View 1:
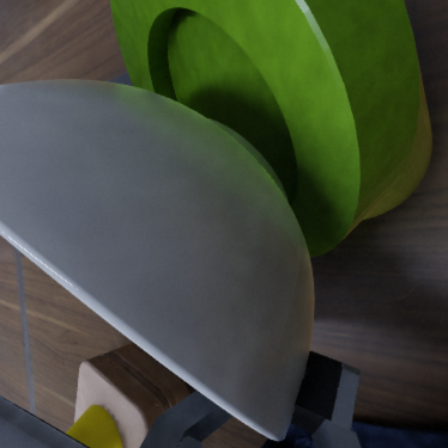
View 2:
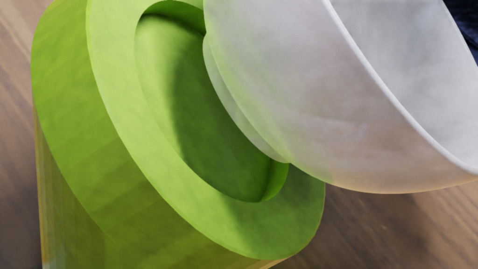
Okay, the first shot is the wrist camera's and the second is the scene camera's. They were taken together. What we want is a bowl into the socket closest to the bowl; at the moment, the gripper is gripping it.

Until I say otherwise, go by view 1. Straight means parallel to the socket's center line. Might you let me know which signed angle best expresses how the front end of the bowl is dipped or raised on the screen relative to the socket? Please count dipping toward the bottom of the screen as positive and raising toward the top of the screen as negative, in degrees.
-8°
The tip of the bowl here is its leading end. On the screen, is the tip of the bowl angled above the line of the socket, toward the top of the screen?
Yes
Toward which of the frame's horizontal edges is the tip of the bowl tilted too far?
Toward the top edge
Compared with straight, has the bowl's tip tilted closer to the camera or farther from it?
Farther from the camera.
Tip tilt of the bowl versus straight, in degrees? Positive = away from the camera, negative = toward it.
+3°
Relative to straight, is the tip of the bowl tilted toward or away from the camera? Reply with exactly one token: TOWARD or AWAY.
AWAY
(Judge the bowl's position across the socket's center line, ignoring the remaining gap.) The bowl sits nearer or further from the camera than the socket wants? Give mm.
Further, 3 mm.
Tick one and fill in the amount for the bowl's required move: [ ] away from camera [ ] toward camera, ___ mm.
Toward camera, 3 mm
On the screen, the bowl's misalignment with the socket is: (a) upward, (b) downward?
(b) downward
